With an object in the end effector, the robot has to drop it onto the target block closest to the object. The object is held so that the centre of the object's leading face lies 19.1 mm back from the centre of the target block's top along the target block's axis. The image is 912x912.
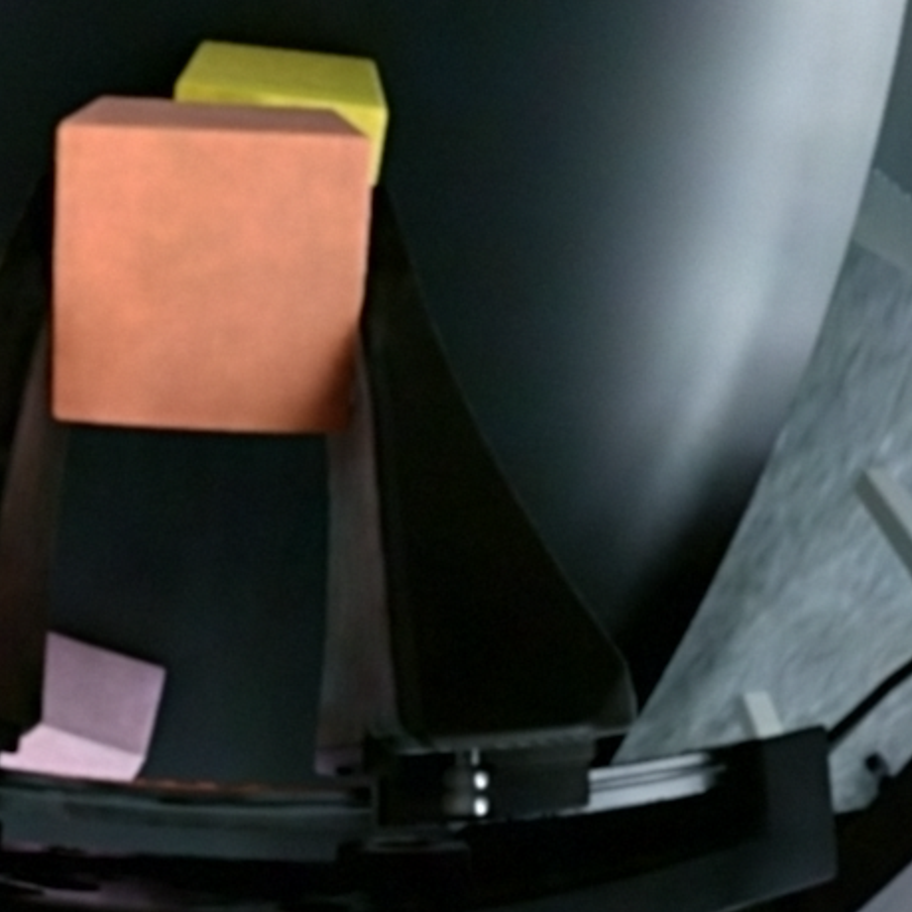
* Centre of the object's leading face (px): [212, 221]
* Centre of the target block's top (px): [267, 194]
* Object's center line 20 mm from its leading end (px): [210, 254]
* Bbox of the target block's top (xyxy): [155, 80, 387, 300]
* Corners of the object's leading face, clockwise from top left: [98, 96], [336, 106], [320, 338], [91, 327]
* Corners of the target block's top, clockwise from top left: [173, 80], [387, 107], [355, 300], [155, 272]
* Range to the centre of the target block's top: 15.7 cm
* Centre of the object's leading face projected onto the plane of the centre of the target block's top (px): [224, 177]
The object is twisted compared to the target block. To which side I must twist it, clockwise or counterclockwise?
Clockwise
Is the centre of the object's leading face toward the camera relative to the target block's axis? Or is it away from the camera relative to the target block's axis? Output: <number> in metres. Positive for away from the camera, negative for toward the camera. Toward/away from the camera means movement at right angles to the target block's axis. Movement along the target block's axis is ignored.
-0.001
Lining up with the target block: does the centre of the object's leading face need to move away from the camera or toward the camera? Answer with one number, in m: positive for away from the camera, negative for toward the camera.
0.001
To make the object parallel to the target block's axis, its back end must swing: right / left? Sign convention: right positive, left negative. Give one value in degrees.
-4
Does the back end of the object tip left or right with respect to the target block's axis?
Right
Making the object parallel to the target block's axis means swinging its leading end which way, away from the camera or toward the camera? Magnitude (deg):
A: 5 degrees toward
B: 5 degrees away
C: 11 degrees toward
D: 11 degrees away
C
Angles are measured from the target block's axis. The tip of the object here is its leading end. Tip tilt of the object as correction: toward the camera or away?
As correction, the tip should be tilted 11° toward the camera.
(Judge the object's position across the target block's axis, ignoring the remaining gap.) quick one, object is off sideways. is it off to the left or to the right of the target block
to the left
